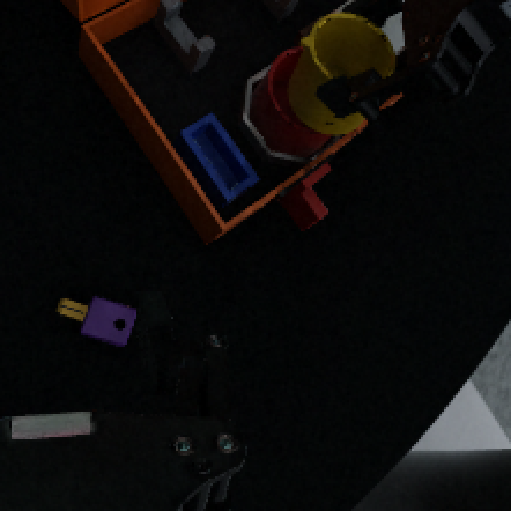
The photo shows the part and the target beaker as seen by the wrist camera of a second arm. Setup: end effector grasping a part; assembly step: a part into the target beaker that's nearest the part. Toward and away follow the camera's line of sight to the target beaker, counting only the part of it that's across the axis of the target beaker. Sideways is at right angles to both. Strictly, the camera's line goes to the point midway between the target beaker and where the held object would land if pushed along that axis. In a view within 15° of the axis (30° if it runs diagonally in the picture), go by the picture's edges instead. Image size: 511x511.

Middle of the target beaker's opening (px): [312, 88]
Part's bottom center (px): [328, 97]
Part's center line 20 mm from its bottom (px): [339, 76]
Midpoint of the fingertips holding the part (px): [345, 58]
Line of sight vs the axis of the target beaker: 35.7°
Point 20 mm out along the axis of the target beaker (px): [325, 72]
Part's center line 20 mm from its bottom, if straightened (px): [342, 80]
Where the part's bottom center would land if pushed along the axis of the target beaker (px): [317, 108]

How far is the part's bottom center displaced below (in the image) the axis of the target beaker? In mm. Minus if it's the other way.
10.1

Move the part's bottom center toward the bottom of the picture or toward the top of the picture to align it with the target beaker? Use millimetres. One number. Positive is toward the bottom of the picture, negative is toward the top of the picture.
-10.1

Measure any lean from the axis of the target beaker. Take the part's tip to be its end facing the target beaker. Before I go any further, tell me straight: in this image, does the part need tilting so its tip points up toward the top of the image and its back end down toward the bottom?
Yes
